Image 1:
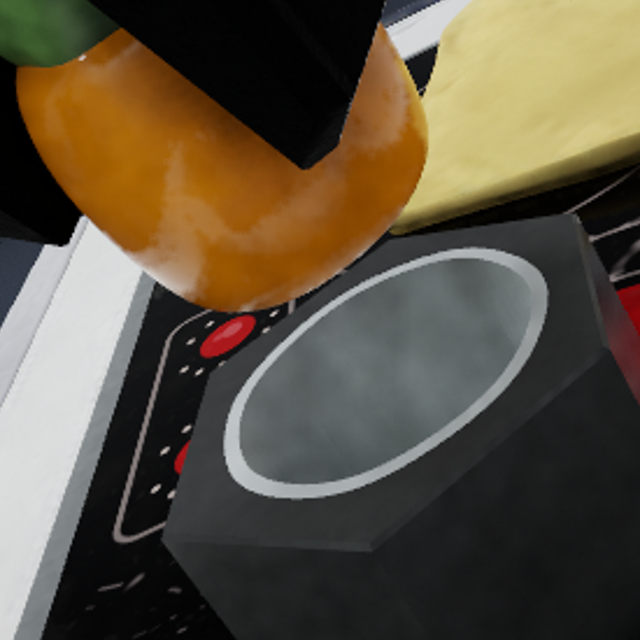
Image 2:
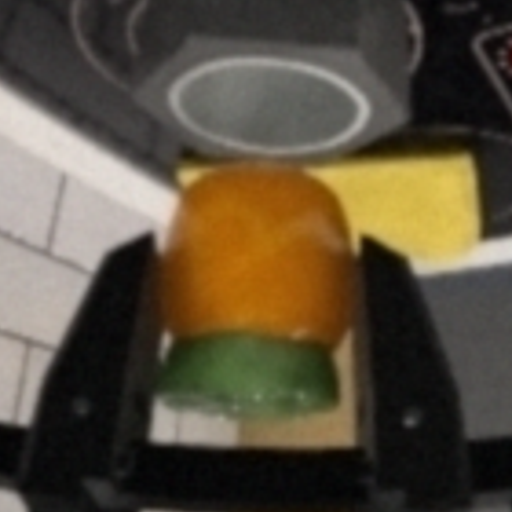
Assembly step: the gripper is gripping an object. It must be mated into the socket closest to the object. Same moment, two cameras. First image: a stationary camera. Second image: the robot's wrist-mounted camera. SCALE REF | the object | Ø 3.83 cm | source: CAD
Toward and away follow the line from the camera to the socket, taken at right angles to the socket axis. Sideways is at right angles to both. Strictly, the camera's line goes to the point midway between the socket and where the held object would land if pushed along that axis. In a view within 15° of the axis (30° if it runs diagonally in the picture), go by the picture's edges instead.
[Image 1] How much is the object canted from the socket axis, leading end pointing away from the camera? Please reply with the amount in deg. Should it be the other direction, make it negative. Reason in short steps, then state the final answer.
If it were straight, the object would be seen about 68° from end-on
It's seen about 66° from end-on
Its tail end leans 68 - 66 = 2° toward the camera, so its leading end points away from the camera
=> 2
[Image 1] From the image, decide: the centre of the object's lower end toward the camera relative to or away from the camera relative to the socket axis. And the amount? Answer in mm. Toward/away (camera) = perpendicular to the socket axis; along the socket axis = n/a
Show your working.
Image 1: leading end at (319, 227), socket at (381, 361)
Image 2: leading end at (263, 191), socket at (268, 110)
Let g be the gap along the axis, d the offset away from image 1's camera, and s the offset to the right in image 1
s ≈ 2.0 mm
In image 1 it looks 16.8 mm out along the axis: 0.88 g + 0.48 d = 16.8
In image 2 it looks 0.3 mm across the axis (right is positive): 0.75 d - 0.67 s = 0.3
Solving: g = 17.9 mm, d = 2.2 mm
=> 2.2 mm away
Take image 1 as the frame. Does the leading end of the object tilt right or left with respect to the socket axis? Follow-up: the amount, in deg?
5° right
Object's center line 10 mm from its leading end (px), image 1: (271, 162)
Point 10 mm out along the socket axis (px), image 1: (341, 296)
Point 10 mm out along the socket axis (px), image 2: (265, 152)
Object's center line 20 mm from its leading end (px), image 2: (257, 280)
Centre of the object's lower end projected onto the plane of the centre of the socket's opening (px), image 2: (269, 117)
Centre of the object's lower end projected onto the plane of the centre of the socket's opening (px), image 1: (391, 345)
